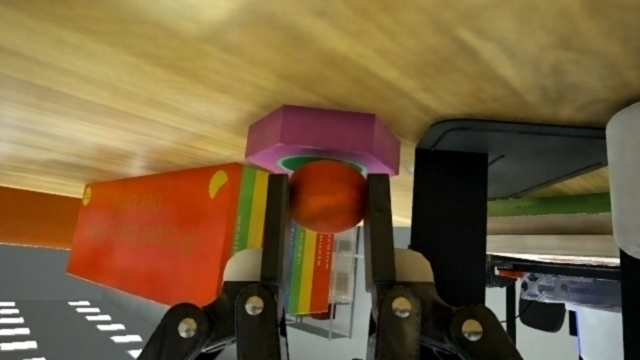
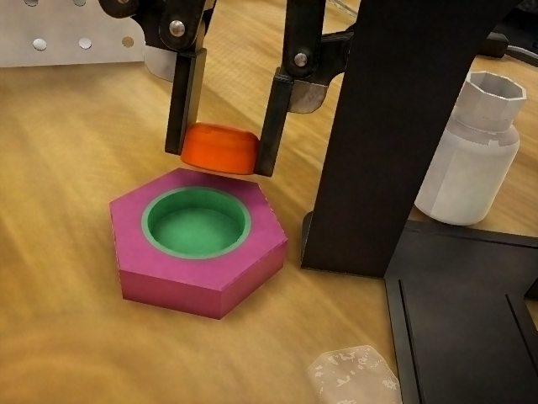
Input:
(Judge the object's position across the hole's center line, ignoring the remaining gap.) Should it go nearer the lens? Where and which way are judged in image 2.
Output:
Yes
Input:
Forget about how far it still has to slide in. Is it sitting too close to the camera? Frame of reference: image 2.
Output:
No
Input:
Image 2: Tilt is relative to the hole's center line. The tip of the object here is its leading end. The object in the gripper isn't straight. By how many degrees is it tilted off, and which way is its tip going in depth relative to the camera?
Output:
27°, tip toward the camera
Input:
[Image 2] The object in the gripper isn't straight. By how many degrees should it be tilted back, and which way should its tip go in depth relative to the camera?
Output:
27°, tip away from the camera
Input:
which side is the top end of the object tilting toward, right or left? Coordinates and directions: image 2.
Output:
right
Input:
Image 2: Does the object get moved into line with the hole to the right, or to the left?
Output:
left
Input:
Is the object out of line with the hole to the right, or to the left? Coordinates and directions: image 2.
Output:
right
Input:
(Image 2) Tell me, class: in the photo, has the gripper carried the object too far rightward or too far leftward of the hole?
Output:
It has carried it too far rightward.
